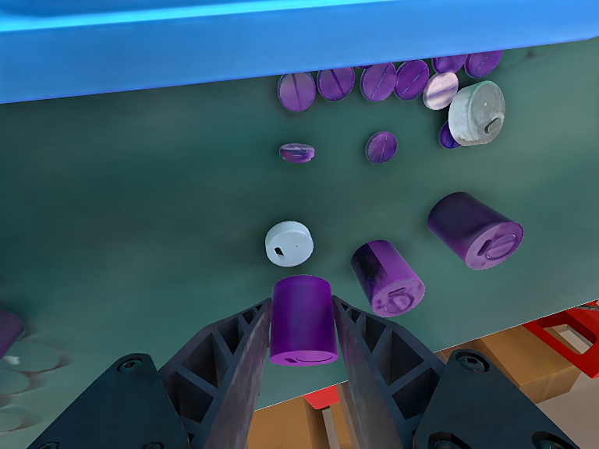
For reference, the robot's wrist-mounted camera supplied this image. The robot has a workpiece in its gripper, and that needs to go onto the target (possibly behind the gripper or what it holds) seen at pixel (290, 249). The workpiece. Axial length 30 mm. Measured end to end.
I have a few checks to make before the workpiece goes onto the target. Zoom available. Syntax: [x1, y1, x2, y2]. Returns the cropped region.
[220, 190, 460, 430]
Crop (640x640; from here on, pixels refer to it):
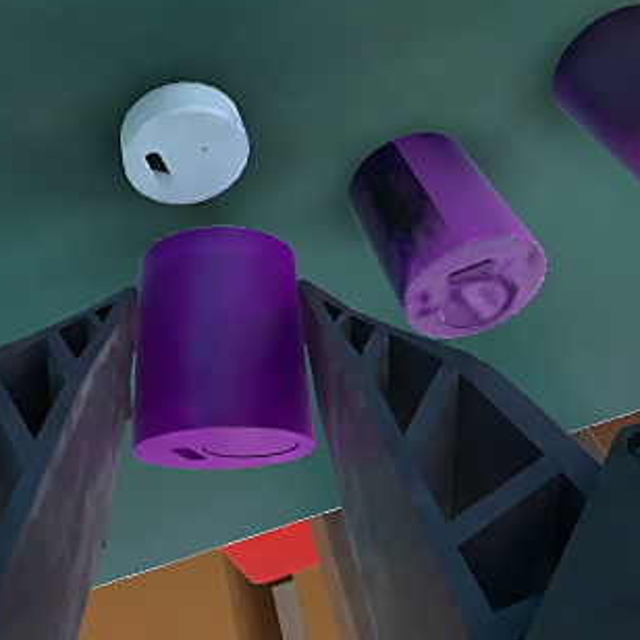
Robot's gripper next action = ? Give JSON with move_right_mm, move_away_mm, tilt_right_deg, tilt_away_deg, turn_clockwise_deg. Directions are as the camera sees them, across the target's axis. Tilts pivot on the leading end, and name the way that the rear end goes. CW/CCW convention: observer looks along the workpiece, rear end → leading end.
{"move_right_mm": -0.6, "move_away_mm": -14.4, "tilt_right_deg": 11, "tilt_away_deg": -16, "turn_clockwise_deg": 0}
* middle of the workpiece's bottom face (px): [217, 262]
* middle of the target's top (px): [187, 158]
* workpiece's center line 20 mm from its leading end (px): [221, 380]
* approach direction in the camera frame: [-0.18, -0.54, 0.82]
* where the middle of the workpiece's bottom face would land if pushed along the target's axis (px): [204, 213]
